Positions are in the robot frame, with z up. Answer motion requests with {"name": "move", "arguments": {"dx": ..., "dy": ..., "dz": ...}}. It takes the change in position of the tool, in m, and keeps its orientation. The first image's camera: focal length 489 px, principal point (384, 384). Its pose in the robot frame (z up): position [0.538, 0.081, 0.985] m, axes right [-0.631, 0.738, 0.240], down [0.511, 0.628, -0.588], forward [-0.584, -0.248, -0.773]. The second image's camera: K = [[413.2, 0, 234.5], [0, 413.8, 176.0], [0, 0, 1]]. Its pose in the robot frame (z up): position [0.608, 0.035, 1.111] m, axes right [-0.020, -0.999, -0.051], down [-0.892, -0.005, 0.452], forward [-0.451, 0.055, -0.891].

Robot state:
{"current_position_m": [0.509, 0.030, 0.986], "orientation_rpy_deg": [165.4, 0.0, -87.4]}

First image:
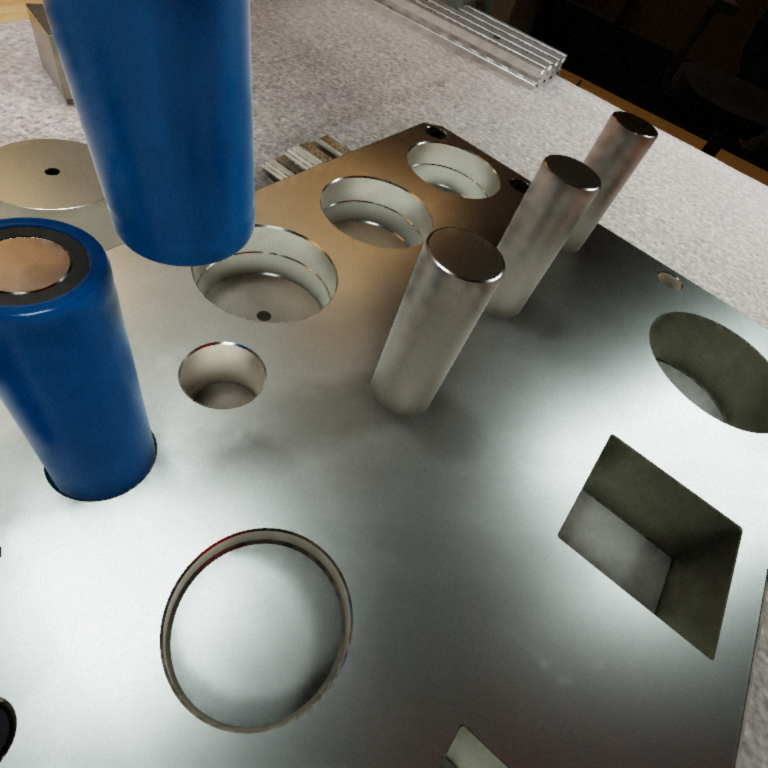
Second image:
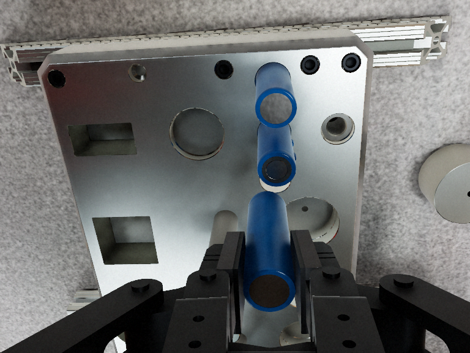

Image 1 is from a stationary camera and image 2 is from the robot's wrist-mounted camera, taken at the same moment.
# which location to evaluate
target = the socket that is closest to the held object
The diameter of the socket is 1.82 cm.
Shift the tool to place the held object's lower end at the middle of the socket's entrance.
{"name": "move", "arguments": {"dx": -0.010, "dy": -0.006, "dz": -0.049}}
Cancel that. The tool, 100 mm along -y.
{"name": "move", "arguments": {"dx": 0.000, "dy": -0.100, "dz": 0.000}}
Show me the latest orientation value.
[165.4, 0.0, -87.4]
